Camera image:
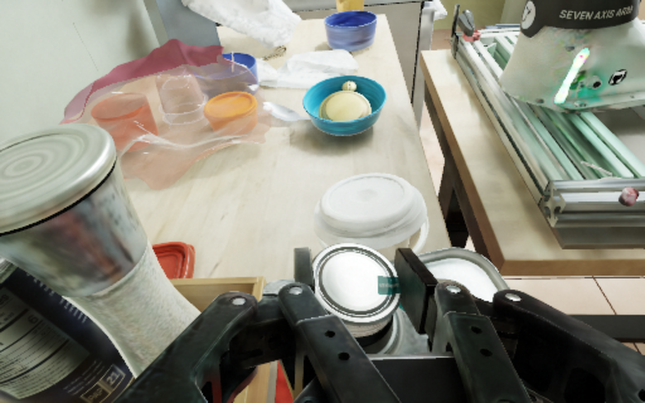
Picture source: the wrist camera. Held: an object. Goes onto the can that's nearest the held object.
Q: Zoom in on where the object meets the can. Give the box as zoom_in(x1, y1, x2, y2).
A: zoom_in(280, 220, 430, 370)
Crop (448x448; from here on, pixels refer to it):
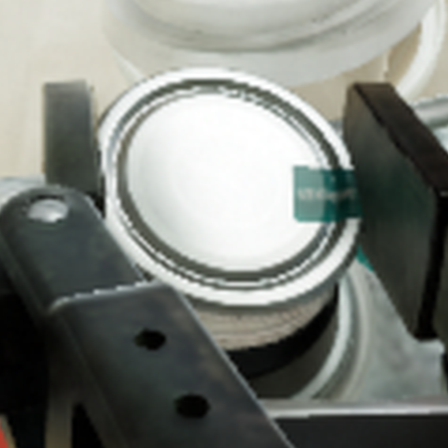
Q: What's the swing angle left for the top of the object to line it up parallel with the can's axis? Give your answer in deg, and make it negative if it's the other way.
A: 12
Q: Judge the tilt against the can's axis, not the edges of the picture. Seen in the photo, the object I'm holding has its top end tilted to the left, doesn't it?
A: No
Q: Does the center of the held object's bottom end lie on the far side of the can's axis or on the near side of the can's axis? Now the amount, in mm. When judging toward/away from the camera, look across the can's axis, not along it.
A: Far side, 2.4 mm
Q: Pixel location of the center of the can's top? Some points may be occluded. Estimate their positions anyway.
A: [222, 266]
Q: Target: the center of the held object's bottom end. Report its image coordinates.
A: [210, 221]
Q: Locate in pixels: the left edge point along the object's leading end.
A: [75, 208]
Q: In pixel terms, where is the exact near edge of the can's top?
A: [227, 383]
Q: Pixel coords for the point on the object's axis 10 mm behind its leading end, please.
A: [222, 187]
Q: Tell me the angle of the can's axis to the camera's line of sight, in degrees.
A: 30°
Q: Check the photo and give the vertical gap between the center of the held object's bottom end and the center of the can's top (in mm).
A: 9.5 mm
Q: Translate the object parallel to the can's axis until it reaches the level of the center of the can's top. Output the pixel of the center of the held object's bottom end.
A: [211, 253]
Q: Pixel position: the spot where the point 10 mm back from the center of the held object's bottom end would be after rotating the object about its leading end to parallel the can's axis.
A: [208, 185]
